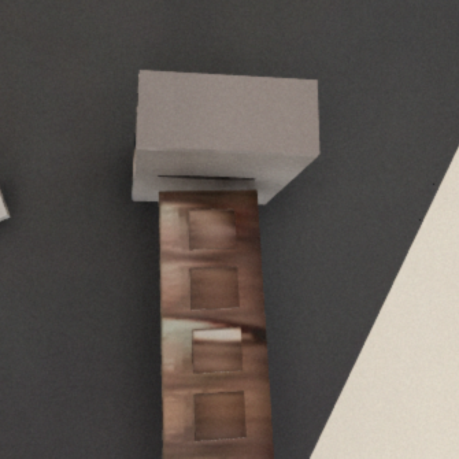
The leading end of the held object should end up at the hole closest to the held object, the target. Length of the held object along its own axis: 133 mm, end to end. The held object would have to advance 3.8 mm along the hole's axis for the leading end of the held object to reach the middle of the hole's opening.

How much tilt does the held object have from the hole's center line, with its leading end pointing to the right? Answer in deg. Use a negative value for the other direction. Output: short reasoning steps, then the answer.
Leading end at (208, 190)
50 mm back along its center line: (215, 379)
If it were straight, that would be at (205, 379)
The difference has a component of 10.3 px to the right
At about 3.84 px/mm, that's 10.3 / 3.84 = 2.7 mm
Its tail end leans asin(2.7 / 50) = 3° that way, so its leading end points to the left
So: -3
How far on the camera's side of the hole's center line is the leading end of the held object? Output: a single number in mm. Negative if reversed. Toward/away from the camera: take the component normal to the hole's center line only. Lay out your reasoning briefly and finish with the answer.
Leading end at (208, 190), hole at (208, 177)
Gap along the axis ≈ 3.8 mm
Pushed straight in, it lands at (208, 177)
Its miss has a component of 0.2 px nearer to the camera
Scale that way ≈ 0.74 px/mm
Offset = 0.2 / 0.74 = 0.3 mm
So: 0.3
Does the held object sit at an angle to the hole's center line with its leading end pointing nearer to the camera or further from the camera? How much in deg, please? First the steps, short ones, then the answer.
If it were straight, the held object would be seen about 79° from end-on
It's seen about 77° from end-on
Its tail end leans 79 - 77 = 2° nearer to the camera, so its leading end points further from the camera
So: Further, 2°
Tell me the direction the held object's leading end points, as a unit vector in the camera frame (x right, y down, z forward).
[-0.05, -0.94, 0.33]
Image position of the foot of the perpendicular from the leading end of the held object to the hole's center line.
(208, 190)
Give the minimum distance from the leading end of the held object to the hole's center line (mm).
0.3 mm
